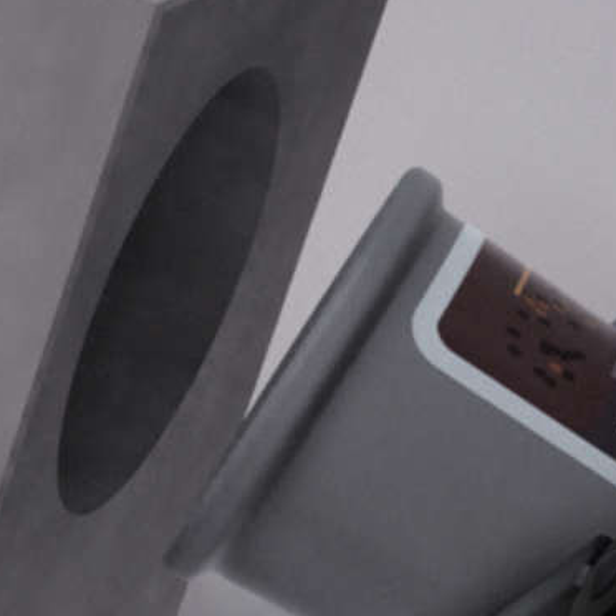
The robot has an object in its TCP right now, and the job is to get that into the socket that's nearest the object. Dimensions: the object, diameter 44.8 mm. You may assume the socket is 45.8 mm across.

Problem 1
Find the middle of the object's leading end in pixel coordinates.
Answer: [281, 360]
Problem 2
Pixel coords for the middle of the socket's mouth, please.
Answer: [170, 292]
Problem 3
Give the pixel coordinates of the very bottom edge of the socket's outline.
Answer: [74, 515]
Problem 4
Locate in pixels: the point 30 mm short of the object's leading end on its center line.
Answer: [548, 534]
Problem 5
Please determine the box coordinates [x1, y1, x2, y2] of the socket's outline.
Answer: [57, 66, 279, 515]
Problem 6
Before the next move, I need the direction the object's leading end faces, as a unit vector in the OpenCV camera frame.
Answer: [-0.84, -0.55, 0.00]
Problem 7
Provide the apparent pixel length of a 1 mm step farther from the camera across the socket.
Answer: 2.7
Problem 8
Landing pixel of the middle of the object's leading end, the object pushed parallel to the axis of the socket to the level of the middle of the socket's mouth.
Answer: [169, 311]
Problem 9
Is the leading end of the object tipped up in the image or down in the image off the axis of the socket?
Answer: up
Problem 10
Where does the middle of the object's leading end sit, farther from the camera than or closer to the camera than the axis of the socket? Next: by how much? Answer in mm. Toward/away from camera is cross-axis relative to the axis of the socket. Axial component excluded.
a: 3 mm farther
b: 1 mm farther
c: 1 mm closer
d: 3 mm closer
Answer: a
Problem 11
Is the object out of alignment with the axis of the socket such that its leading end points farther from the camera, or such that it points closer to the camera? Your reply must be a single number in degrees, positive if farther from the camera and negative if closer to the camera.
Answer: -15
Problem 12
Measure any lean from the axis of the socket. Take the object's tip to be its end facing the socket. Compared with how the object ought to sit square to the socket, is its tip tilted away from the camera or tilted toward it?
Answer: Toward it
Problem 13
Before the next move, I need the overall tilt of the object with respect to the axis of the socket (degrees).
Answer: 18°
